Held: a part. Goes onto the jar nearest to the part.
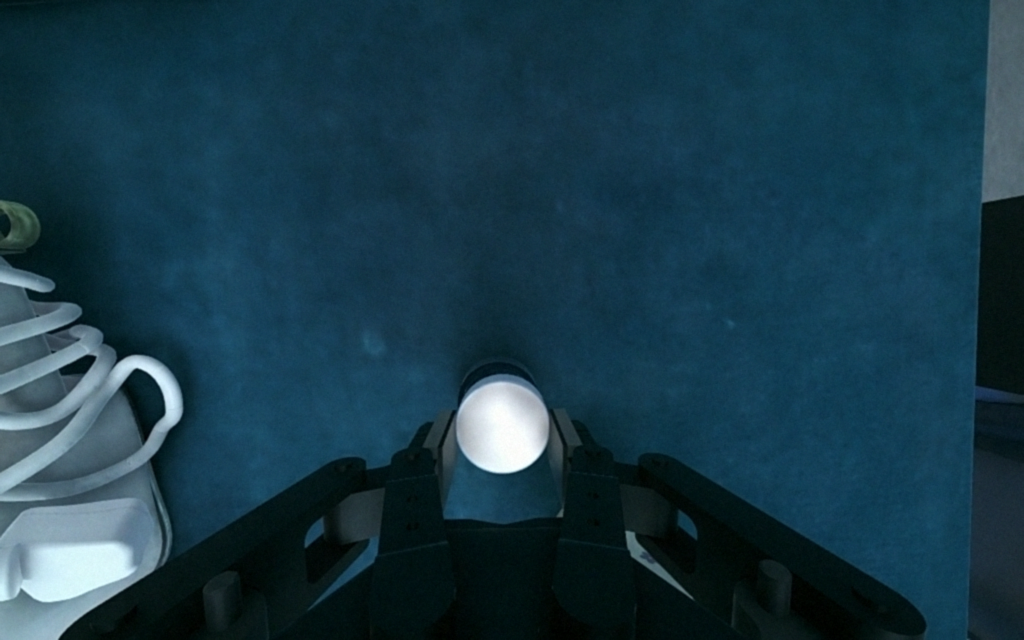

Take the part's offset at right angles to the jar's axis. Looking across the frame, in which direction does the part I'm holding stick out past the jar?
To the right.
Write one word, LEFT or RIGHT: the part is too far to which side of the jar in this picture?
RIGHT
